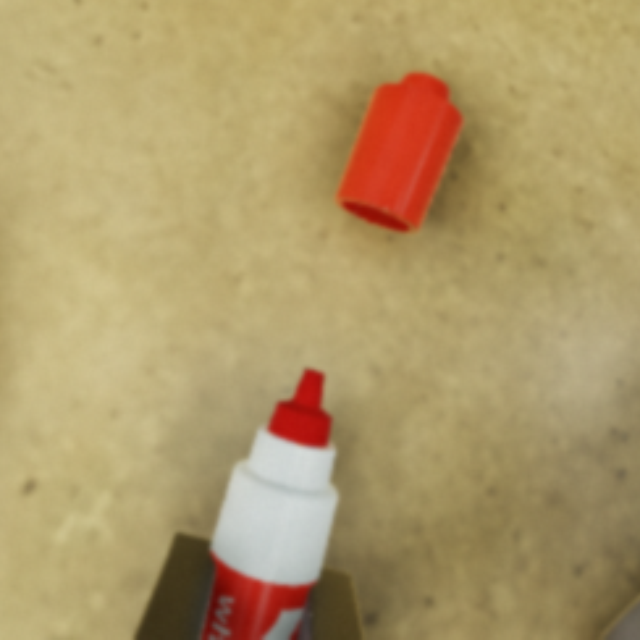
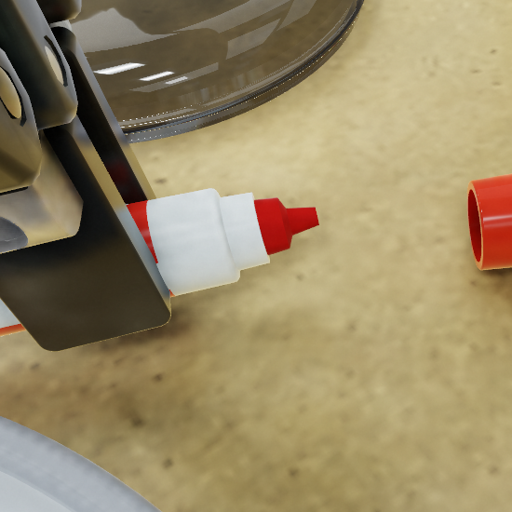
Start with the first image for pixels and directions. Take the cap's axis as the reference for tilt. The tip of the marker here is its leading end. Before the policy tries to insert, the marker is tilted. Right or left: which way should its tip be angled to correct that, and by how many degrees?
Right, 7 degrees
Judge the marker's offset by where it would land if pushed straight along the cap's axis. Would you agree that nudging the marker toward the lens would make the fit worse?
Yes
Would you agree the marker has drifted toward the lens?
Yes
